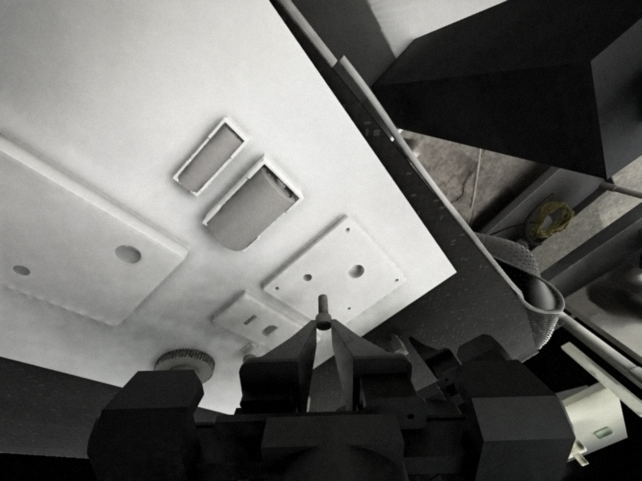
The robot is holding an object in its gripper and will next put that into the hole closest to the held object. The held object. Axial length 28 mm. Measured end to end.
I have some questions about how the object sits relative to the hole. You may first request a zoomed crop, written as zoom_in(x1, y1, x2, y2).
zoom_in(270, 250, 370, 350)
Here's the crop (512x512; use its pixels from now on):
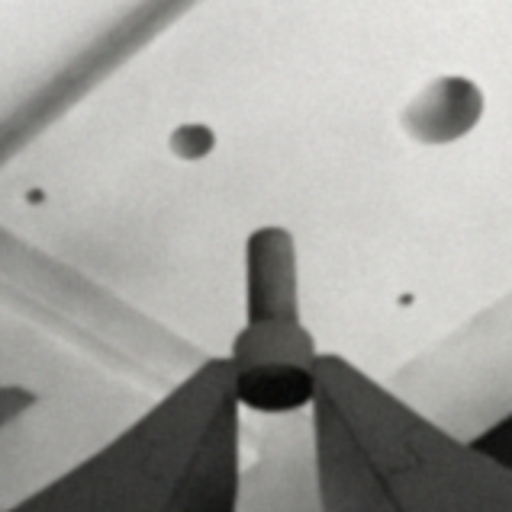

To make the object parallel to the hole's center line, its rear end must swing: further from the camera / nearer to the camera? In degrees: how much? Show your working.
Leading end at [270, 242]
20 mm back along its center line: [273, 342]
If it were straight, that would be at [293, 334]
The difference has a component of 4.0 px further from the camera
At about 4.25 px/mm, that's 4.0 / 4.25 = 0.9 mm
Its rear end leans asin(0.9 / 20) = 3° that way, so its leading end points nearer to the camera
Answer: 3° nearer

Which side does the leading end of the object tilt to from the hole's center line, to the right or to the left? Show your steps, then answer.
Leading end at [270, 242]
20 mm back along its center line: [273, 342]
If it were straight, that would be at [293, 334]
The difference has a component of 20.9 px to the left
At about 6.42 px/mm, that's 20.9 / 6.42 = 3.3 mm
Its rear end leans asin(3.3 / 20) = 9° that way, so its leading end points to the right
Answer: Right

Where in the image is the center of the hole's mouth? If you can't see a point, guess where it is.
[191, 142]

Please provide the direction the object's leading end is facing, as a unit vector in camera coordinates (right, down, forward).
[-0.02, -0.58, 0.81]

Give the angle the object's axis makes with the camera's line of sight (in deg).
49

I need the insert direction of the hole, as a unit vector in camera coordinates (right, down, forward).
[-0.17, -0.52, 0.84]

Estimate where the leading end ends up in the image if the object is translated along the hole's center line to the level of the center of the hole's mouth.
[241, 126]

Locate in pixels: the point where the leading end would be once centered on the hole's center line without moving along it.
[214, 260]
